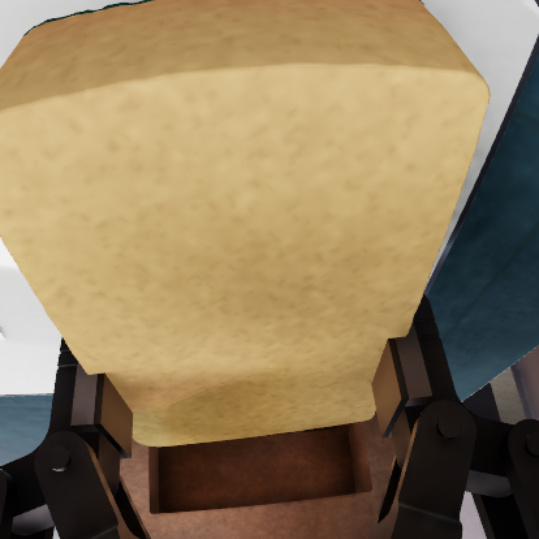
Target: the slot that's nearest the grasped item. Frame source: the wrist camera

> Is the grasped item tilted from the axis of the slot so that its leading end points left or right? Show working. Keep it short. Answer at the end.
Leading end at [254, 392]
50 mm back along its center line: [244, 295]
If it were straight, that would be at [262, 292]
The difference has a component of 18.0 px left
At about 4.59 px/mm, that's 18.0 / 4.59 = 3.9 mm
Its back end leans asin(3.9 / 50) = 4° that way, so its leading end points right
Final answer: right
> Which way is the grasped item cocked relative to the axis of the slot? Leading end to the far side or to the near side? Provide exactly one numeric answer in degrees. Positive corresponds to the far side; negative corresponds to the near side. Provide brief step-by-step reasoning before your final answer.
If it were straight, the grasped item would be seen about 26° from end-on
It's seen about 25° from end-on
Its back end leans 26 - 25 = 1° to the near side, so its leading end points to the far side
Final answer: 1
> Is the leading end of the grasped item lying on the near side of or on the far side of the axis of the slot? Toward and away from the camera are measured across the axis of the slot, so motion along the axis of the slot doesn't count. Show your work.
Leading end at [254, 392], slot at [260, 458]
Gap along the axis ≈ 15.8 mm
Pushed straight in, it lands at [252, 412]
Its miss has a component of 44.6 px to the far side
Scale that way ≈ 2.83 px/mm
Offset = 44.6 / 2.83 = 15.8 mm
Final answer: far side
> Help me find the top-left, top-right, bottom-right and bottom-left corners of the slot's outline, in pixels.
[146, 423], [359, 405], [377, 490], [149, 514]
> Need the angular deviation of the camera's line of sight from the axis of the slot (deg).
18
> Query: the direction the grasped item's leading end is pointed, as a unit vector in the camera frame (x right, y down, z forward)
[0.00, 0.46, 0.89]
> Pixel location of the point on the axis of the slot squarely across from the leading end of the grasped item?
[262, 441]
